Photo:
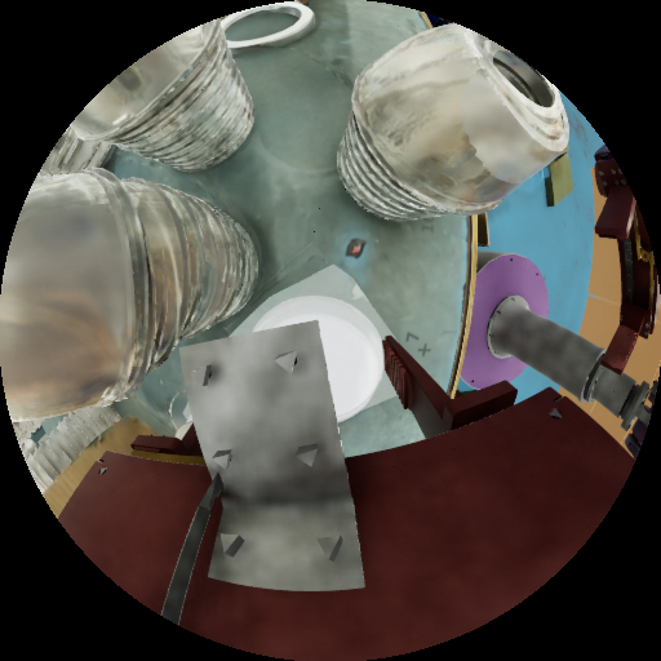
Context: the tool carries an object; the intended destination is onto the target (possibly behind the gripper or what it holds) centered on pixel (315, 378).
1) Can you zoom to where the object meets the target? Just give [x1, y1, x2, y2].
[200, 210, 450, 460]
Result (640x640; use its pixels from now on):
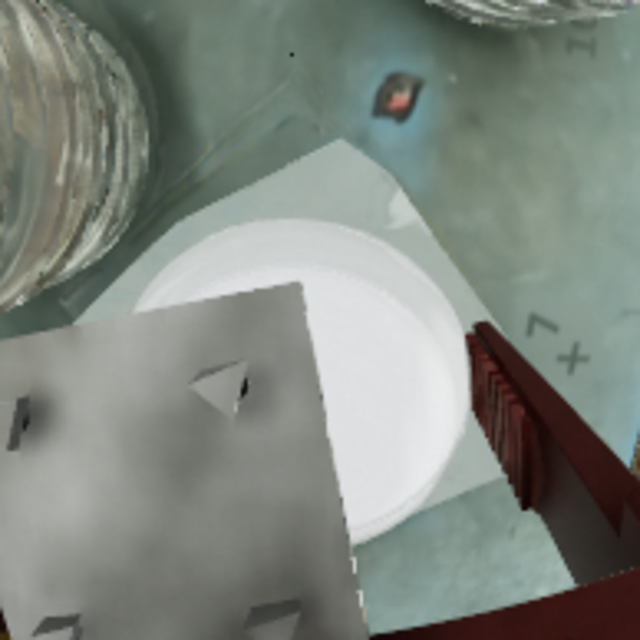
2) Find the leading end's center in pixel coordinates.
(294, 398)
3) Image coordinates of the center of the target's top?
(294, 432)
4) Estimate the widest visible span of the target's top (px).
328 px
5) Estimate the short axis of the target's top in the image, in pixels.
284 px
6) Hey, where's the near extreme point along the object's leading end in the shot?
(303, 217)
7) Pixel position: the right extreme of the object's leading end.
(470, 402)
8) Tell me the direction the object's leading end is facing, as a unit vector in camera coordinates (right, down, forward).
[-0.05, -0.35, 0.93]
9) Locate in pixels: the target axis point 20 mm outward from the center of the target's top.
(293, 477)
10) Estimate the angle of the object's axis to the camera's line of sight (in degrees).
29.5 degrees
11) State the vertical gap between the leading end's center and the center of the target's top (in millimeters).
6.8 mm
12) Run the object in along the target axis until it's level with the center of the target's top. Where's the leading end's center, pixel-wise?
(295, 385)
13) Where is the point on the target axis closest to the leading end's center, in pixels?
(294, 446)
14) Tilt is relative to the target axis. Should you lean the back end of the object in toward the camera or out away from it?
toward
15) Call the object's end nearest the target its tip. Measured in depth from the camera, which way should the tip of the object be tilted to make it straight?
Away from the camera
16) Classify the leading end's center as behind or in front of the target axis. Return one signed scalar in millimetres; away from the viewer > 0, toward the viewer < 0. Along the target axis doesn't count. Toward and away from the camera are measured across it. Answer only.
-13.4
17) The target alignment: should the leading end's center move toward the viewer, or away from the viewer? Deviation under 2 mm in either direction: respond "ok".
Away
